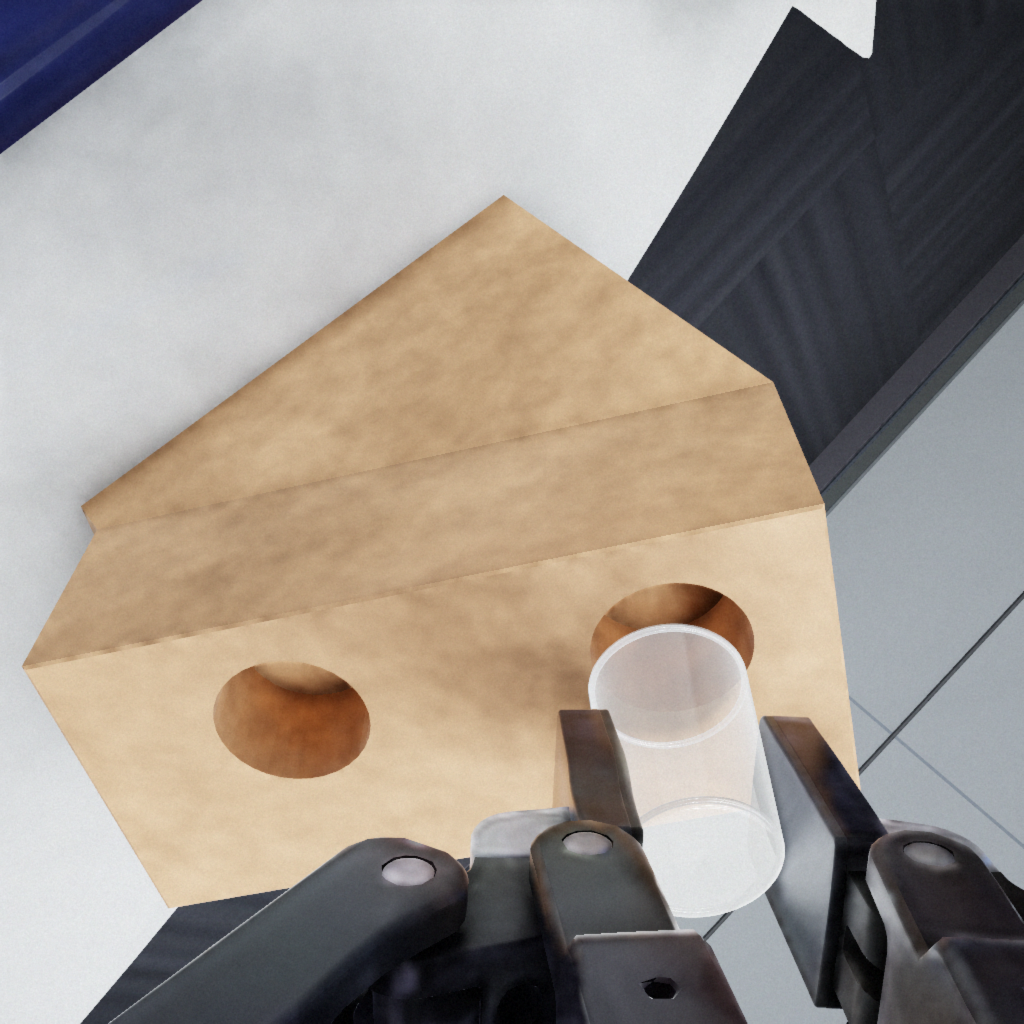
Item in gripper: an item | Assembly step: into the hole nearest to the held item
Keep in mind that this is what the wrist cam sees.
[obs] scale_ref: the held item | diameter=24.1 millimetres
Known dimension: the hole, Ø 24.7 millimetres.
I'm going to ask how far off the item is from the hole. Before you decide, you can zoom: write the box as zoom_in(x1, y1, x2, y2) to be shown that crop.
zoom_in(400, 470, 850, 920)
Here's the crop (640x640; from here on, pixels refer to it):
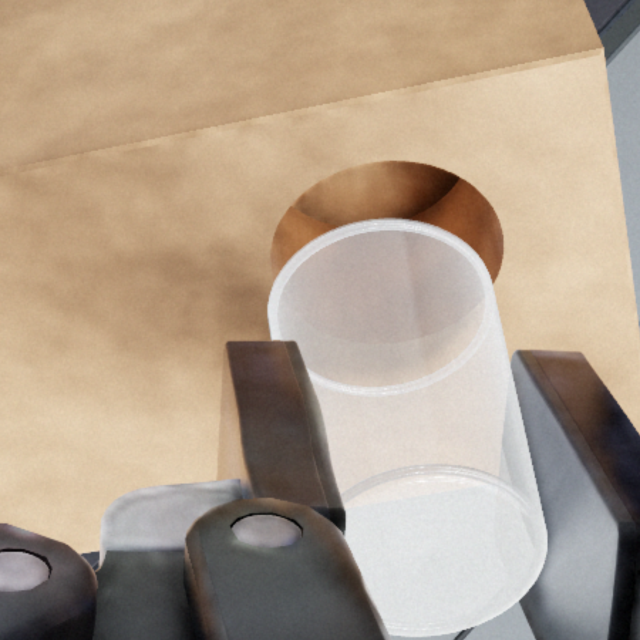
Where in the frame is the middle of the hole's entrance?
(386, 255)
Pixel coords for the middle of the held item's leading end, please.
(380, 308)
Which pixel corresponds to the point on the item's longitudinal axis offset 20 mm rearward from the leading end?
(405, 443)
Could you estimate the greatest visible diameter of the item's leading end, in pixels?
227 px
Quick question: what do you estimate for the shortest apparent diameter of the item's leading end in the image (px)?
172 px
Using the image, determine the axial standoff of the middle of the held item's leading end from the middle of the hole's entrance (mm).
2 mm
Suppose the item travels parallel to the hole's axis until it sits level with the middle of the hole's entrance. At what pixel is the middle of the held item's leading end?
(378, 294)
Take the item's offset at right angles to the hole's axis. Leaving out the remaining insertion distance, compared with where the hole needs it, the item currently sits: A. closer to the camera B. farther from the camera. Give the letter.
B
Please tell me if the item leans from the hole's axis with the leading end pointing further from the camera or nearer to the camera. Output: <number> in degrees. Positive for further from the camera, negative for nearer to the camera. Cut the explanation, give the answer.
0
